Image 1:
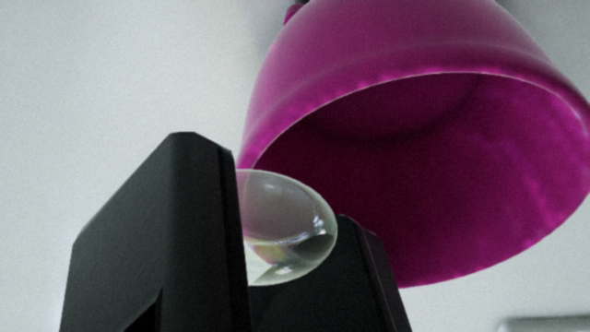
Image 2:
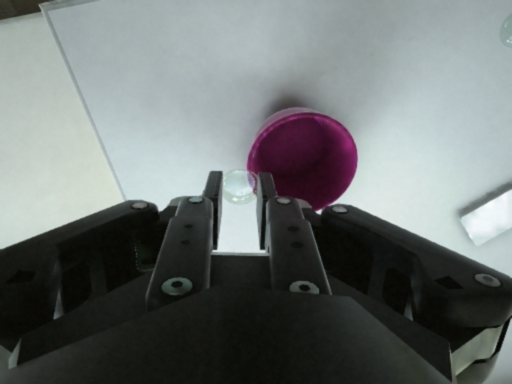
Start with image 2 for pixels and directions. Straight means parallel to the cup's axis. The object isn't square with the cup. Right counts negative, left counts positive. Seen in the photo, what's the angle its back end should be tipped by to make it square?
-5°
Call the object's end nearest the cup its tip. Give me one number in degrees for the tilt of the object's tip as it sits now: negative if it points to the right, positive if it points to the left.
-5°
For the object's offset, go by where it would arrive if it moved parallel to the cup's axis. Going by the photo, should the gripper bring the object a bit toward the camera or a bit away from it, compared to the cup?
A bit away from the camera, 10.3 mm.
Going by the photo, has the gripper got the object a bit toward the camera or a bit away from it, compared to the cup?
A bit toward the camera, 10.3 mm.
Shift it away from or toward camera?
Away
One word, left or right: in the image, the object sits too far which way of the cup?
left
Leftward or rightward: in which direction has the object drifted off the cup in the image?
Leftward
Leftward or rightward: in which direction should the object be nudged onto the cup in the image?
Rightward
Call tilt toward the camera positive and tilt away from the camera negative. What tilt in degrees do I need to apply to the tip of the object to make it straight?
-4°
